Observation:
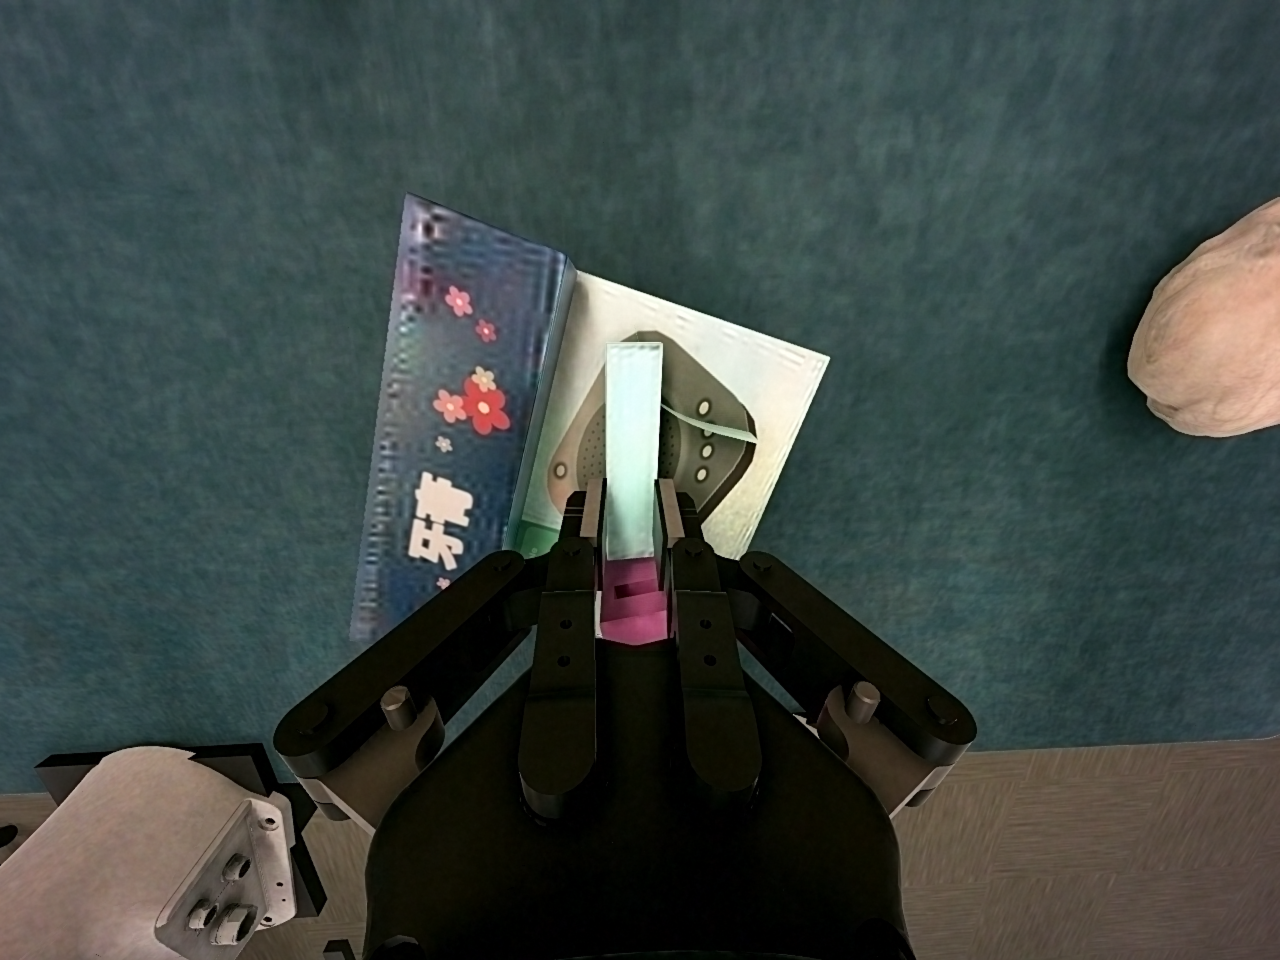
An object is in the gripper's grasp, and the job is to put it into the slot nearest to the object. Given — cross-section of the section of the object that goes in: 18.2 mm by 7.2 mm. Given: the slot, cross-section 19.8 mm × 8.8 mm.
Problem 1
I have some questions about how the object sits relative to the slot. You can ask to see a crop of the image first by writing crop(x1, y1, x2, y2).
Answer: crop(470, 370, 710, 610)
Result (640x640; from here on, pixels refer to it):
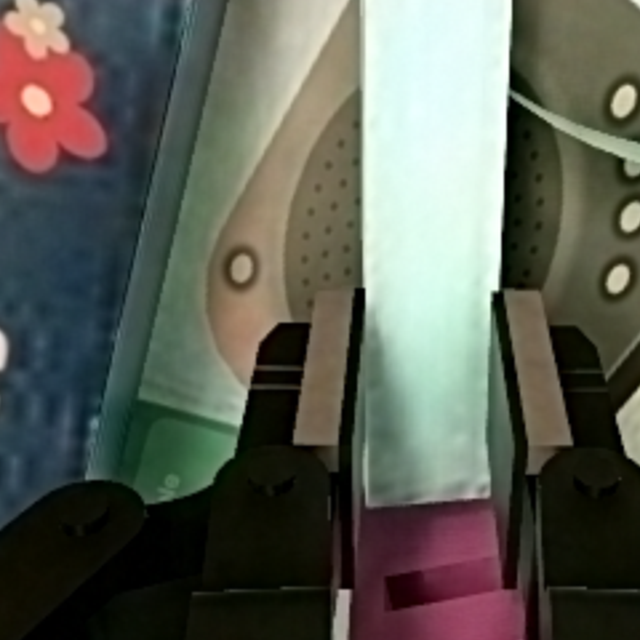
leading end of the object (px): (425, 494)
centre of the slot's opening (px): (455, 580)
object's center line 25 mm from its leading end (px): (427, 335)
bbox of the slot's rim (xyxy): [384, 550, 530, 612]
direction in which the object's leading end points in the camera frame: [-0.02, 0.94, 0.33]
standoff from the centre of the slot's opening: 5.9 mm
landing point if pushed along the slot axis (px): (433, 528)
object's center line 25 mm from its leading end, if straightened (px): (391, 337)

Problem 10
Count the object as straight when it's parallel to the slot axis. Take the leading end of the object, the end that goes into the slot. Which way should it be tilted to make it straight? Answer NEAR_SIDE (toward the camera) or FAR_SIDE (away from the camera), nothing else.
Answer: NEAR_SIDE

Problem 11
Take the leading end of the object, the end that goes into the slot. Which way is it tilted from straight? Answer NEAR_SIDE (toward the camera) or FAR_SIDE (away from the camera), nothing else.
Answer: FAR_SIDE

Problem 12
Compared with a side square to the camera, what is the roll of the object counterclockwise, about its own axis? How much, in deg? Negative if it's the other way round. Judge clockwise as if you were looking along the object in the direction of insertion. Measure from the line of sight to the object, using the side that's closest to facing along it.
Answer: 7

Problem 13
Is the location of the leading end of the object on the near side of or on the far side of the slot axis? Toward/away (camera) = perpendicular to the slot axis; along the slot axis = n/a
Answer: far side

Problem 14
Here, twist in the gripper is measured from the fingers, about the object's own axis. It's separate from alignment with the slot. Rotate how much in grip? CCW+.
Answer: -6°

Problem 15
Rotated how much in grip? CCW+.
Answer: +6°

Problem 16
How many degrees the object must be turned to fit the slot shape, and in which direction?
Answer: 5° clockwise

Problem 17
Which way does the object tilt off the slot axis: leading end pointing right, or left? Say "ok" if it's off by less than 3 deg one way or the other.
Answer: left
